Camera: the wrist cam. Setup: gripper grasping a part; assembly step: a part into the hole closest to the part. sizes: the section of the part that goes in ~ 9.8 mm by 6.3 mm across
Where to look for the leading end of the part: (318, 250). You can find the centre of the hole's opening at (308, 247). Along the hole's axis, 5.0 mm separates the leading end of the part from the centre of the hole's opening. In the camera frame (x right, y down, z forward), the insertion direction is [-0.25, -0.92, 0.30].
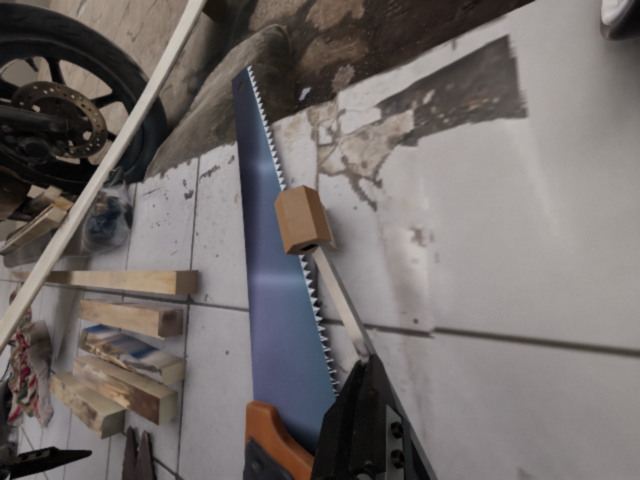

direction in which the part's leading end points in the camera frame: [-0.39, -0.80, 0.46]
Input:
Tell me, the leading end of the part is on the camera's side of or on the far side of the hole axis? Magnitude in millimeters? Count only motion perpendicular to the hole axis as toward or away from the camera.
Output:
Hard to tell from this view: probably between 12.0 mm to the camera's side and 1.0 mm to the camera's side. A closer look or another angle would help.
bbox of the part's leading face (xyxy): [311, 245, 326, 254]
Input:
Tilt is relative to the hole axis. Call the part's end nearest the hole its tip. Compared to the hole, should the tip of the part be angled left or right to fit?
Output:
Right.
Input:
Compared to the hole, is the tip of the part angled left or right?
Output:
Left.
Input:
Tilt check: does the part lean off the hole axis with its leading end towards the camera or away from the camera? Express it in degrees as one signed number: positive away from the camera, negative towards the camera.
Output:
11
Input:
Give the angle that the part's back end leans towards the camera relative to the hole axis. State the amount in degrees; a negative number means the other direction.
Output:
11
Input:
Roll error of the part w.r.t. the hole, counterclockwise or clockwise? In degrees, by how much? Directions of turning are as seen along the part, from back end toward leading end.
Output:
Unclear from this view: somewhere between 4° counterclockwise and 37° counterclockwise. A closer look or another angle would help.
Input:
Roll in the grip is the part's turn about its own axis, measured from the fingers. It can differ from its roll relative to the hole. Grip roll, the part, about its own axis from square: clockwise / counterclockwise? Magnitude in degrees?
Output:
Hard to tell from this view: probably between 11° clockwise and 22° counterclockwise. I'd look again from closer, or from another side.
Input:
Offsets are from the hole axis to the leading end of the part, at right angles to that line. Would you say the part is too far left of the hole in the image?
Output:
No
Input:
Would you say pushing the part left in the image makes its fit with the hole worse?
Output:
No
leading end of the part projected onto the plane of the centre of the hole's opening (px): (316, 243)
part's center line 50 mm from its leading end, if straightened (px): (338, 323)
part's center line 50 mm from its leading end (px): (350, 317)
